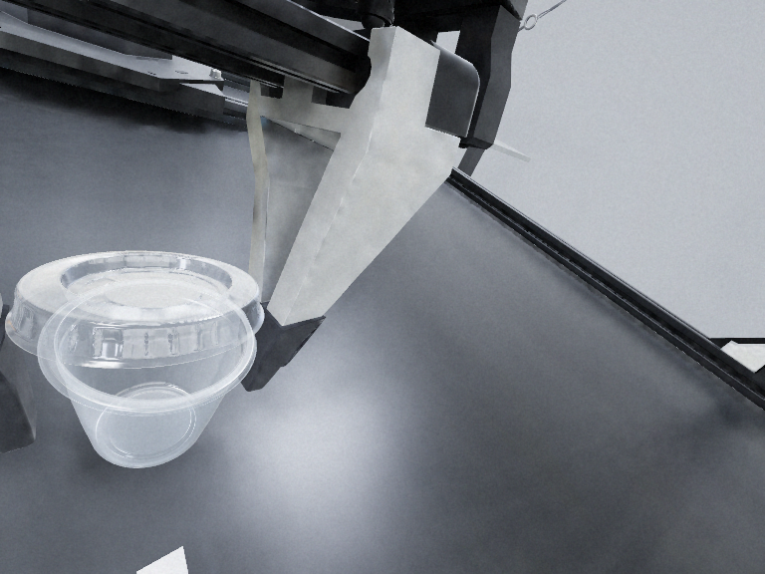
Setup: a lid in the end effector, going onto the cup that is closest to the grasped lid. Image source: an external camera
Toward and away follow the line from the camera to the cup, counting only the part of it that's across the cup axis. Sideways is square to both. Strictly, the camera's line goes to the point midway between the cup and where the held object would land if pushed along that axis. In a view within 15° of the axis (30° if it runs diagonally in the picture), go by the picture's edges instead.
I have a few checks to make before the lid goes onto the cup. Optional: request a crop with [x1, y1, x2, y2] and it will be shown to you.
[0, 180, 380, 560]
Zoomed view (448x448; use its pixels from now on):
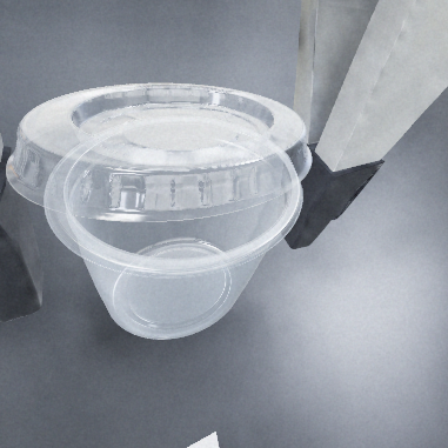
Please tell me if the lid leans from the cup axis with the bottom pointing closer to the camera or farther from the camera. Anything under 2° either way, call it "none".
closer
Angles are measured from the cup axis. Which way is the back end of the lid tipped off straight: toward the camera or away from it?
The back end is tipped away from the camera.
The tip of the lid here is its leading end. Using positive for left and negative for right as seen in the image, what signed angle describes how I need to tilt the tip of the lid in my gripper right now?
4°
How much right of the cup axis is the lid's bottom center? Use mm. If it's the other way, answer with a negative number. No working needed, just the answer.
-2.1
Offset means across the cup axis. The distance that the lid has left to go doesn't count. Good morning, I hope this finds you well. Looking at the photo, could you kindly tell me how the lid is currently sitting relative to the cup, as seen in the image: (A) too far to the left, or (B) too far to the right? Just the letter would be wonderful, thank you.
A
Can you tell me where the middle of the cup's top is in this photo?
(192, 179)
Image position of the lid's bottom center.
(182, 153)
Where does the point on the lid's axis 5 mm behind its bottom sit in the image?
(183, 128)
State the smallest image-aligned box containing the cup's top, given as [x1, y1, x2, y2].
[42, 113, 304, 272]
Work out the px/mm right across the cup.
5.8
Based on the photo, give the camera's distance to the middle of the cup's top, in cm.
10.2 cm
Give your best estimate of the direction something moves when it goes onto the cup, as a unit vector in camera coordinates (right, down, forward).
[-0.38, 0.78, 0.49]
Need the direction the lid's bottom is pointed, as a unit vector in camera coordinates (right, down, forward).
[-0.20, 0.93, 0.31]
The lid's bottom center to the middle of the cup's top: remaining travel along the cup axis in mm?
6.9 mm
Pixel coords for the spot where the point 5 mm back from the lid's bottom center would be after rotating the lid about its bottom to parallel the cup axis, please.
(185, 132)
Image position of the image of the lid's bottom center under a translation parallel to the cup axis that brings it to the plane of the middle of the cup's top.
(179, 179)
